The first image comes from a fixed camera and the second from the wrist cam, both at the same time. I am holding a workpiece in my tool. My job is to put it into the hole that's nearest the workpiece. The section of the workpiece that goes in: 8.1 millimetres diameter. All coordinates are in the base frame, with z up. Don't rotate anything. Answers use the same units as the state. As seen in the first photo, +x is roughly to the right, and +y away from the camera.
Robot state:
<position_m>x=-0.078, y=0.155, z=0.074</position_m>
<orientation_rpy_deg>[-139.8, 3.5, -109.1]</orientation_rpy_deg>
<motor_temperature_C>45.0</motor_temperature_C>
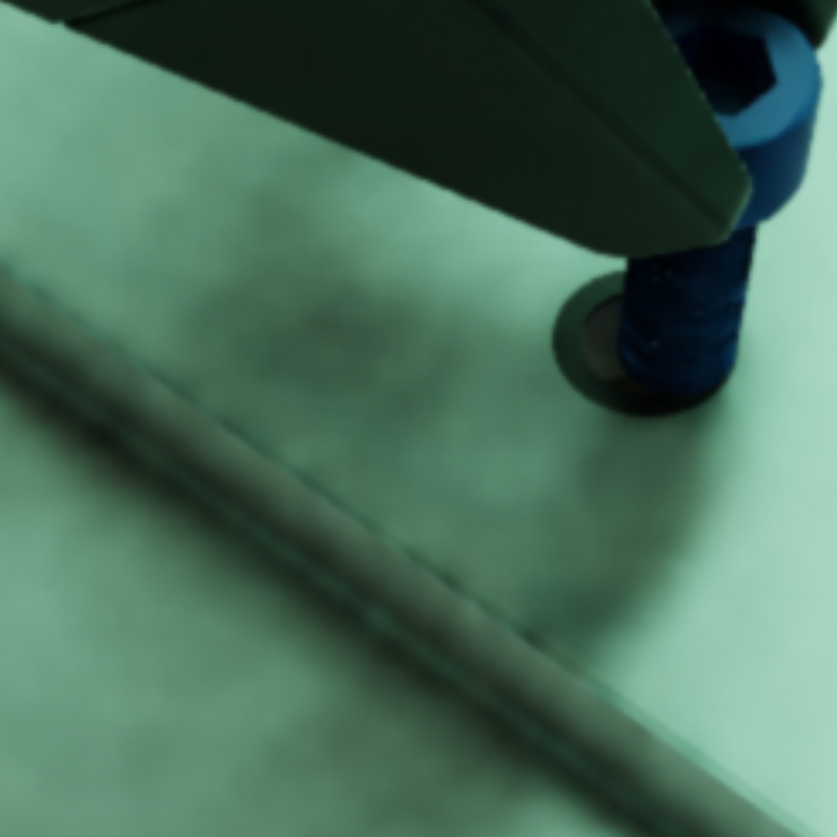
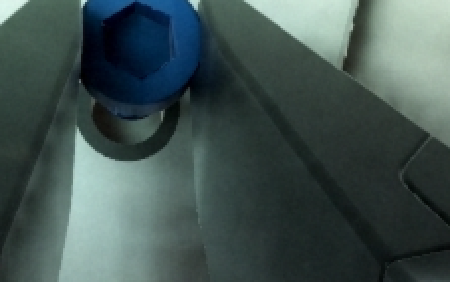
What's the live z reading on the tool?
0.074 m
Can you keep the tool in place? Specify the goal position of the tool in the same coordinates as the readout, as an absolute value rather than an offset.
x=-0.078, y=0.155, z=0.074
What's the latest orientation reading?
[-139.8, 3.5, -109.1]
